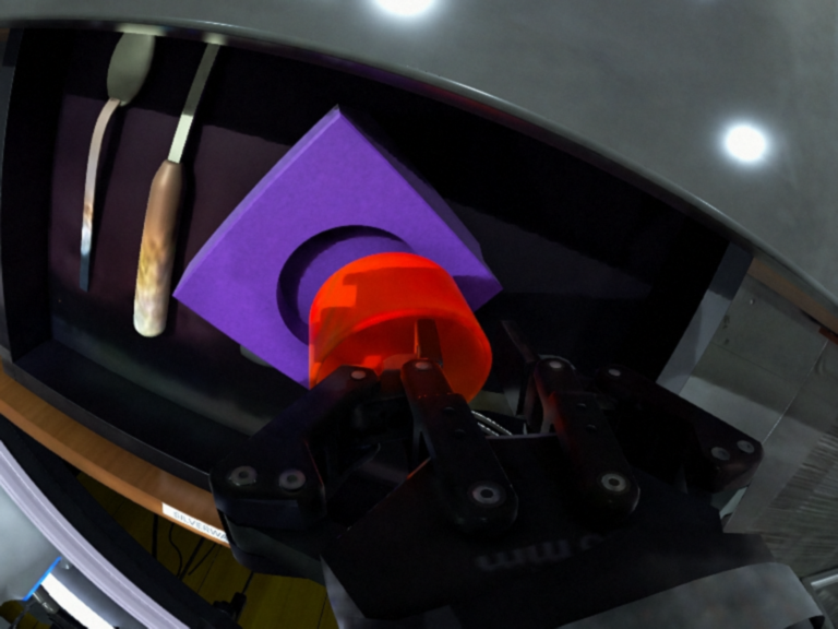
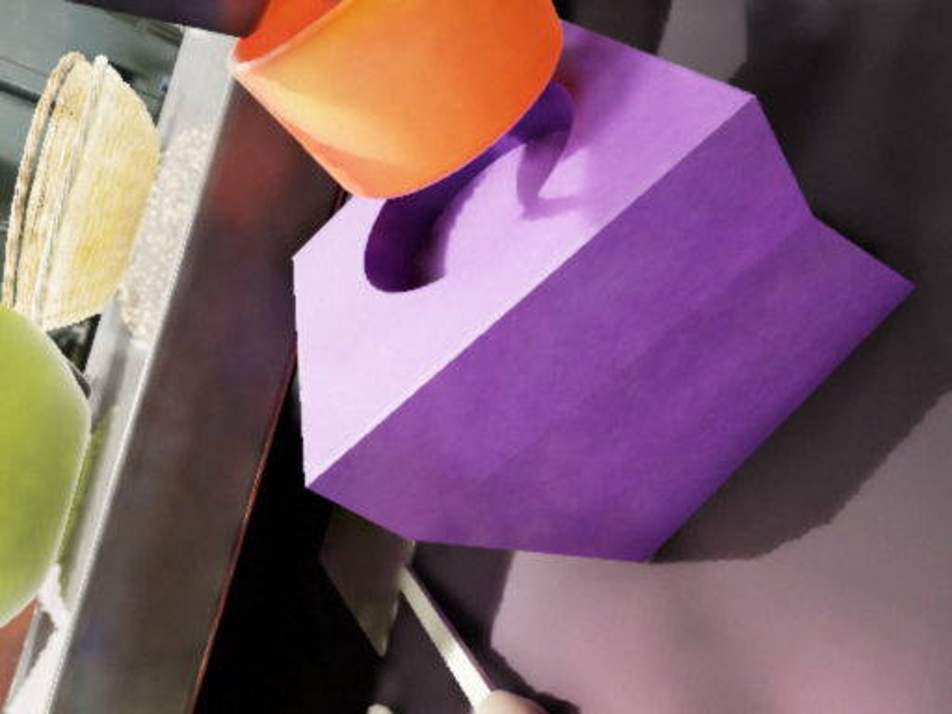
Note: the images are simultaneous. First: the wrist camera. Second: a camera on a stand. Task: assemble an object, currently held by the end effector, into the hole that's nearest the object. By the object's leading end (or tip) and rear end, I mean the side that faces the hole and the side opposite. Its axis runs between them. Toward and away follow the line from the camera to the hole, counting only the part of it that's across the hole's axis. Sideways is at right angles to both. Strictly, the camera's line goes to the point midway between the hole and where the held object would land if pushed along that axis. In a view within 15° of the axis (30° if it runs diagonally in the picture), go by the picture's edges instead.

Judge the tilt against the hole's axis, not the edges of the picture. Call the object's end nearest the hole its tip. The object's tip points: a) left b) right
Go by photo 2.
a
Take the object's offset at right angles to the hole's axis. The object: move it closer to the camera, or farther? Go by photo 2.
Closer
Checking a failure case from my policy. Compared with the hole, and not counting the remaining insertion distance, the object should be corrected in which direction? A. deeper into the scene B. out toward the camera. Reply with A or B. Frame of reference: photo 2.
B
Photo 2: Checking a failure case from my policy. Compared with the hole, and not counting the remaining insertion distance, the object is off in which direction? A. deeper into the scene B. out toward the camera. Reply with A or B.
A
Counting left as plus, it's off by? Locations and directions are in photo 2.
-9 mm
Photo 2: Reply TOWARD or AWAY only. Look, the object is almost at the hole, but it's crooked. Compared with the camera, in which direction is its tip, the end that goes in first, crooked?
AWAY
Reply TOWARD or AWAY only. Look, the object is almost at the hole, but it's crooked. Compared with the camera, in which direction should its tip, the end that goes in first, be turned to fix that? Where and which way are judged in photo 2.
TOWARD
